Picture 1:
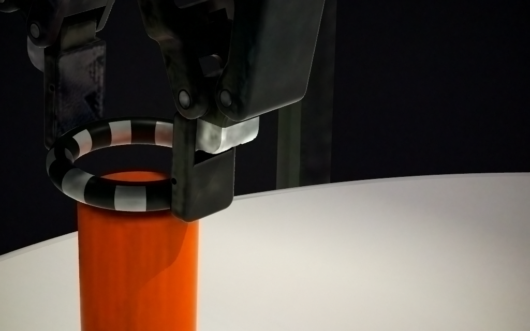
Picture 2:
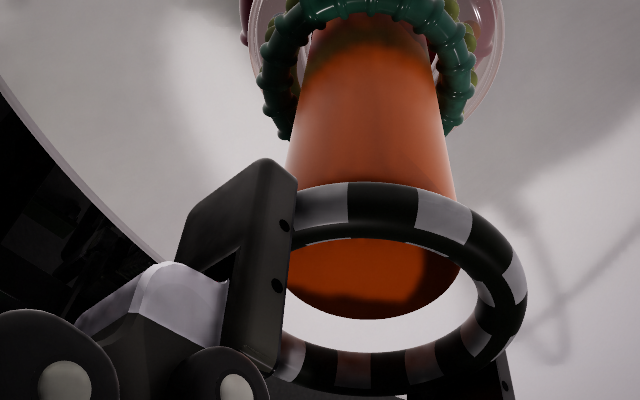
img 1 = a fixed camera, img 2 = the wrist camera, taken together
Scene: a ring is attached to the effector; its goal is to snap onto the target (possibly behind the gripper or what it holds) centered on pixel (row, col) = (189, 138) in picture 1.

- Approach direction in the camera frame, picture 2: [0.07, -0.63, 0.77]
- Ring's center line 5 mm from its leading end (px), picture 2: (364, 305)
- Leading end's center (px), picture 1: (138, 175)
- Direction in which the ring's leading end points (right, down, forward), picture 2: [0.06, -0.69, 0.72]
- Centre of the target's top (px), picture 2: (365, 263)
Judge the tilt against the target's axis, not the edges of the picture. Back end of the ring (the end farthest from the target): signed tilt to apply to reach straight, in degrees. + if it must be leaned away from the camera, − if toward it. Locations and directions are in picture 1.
4°
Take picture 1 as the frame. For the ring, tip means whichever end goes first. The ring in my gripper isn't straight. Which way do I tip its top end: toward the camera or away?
Away from the camera.
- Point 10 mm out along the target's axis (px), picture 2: (365, 301)
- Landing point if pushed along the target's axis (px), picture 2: (364, 265)
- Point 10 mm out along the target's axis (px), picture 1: (138, 161)
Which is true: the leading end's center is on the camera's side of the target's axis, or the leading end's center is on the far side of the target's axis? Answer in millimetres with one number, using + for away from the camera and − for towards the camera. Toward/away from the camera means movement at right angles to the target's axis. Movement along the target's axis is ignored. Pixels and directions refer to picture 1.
-0.7
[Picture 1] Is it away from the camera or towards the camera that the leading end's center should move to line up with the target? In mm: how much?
0.7 mm away
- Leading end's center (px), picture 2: (364, 284)
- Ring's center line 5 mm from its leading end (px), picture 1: (138, 161)
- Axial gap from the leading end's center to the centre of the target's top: 5.2 mm
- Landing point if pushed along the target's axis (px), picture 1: (138, 190)
